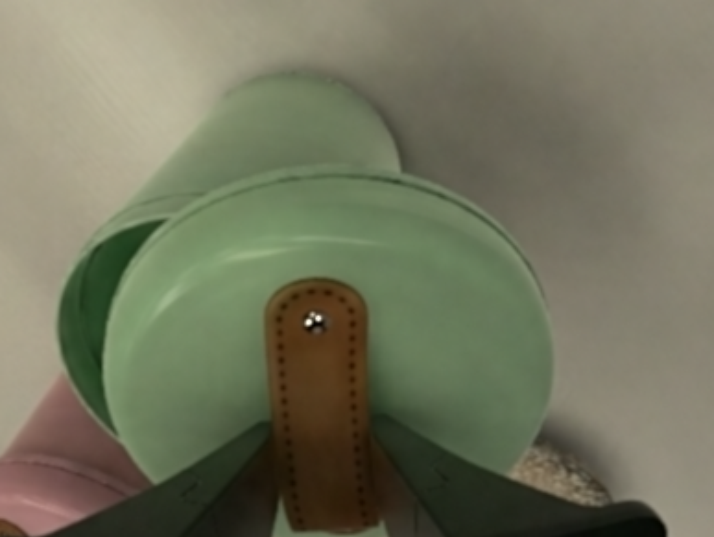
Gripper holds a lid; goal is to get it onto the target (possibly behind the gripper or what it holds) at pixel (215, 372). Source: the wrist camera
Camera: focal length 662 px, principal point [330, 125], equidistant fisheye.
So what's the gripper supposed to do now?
Tilt the lid's rear end 7.7 degrees to the left, pivoting on its leading end. Move the lid 29.2 mm to the left and 24.7 mm away from the viewer. Then guide it straight on.
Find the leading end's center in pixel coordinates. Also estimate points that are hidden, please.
[329, 367]
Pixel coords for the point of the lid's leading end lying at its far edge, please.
[282, 498]
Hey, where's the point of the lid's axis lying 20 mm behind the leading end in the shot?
[332, 422]
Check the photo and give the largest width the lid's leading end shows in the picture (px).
435
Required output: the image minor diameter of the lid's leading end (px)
336
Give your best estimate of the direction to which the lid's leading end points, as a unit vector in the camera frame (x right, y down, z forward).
[-0.03, -0.33, 0.94]
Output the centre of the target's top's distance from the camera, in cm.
19.8 cm
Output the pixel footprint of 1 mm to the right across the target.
3.4
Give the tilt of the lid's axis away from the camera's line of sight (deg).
40.4
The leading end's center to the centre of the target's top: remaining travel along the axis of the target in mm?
13.8 mm
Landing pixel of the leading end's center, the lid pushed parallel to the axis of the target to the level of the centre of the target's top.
[334, 336]
